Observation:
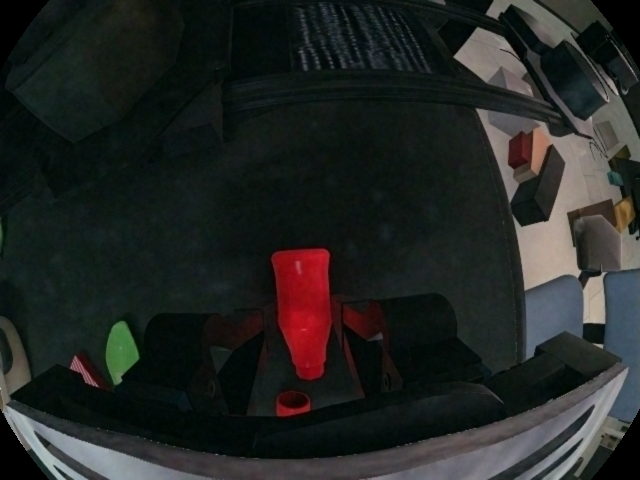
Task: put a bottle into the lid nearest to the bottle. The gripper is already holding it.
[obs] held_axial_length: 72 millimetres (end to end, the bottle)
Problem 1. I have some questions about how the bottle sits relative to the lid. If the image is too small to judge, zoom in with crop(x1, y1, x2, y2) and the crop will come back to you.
crop(220, 300, 370, 450)
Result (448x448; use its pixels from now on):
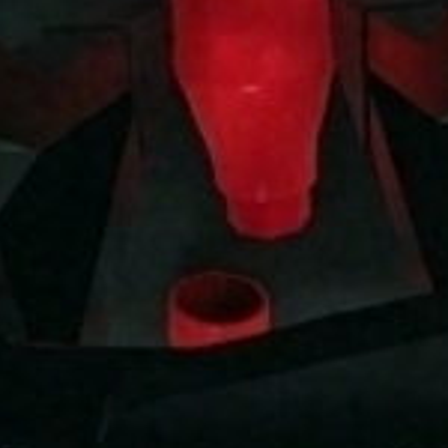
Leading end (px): [269, 217]
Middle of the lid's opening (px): [219, 298]
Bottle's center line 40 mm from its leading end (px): [252, 26]
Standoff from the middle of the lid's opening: 20.6 mm
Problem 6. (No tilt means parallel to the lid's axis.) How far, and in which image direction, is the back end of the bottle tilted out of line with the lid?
8° to the left
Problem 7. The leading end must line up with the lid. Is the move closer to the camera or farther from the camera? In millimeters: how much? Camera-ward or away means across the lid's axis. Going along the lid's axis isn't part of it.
Closer, 0.6 mm
